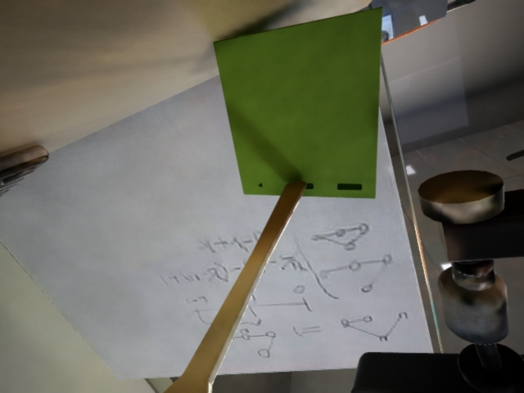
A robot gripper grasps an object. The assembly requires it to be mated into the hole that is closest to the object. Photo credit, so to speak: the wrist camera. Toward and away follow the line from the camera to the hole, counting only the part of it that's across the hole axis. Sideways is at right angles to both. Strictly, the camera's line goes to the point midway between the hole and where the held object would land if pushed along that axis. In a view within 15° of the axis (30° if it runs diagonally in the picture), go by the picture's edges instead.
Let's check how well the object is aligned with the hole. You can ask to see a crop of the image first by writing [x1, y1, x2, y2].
[220, 130, 320, 230]
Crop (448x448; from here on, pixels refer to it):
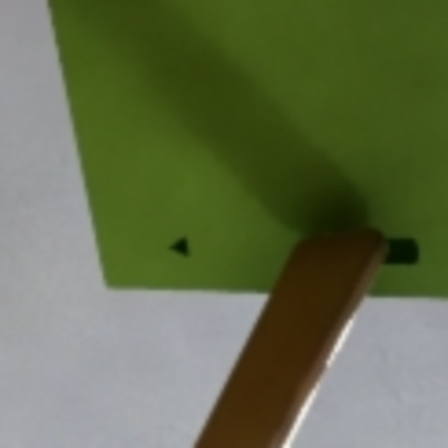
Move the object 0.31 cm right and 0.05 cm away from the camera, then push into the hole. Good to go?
No. Twist the object 10° clockwise, as seen from its back end. Then make that move, and guide it straight in.
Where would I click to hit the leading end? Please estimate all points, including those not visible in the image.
(344, 239)
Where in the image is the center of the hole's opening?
(367, 250)
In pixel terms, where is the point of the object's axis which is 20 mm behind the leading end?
(301, 324)
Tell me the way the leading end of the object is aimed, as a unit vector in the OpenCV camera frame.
[0.33, -0.49, 0.80]
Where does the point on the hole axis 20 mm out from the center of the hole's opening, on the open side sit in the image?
(325, 331)
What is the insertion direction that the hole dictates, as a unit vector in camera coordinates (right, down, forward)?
[0.35, -0.47, 0.81]
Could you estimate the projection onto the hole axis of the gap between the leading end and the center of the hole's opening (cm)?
0.12
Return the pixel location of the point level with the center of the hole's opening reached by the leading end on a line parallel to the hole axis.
(347, 235)
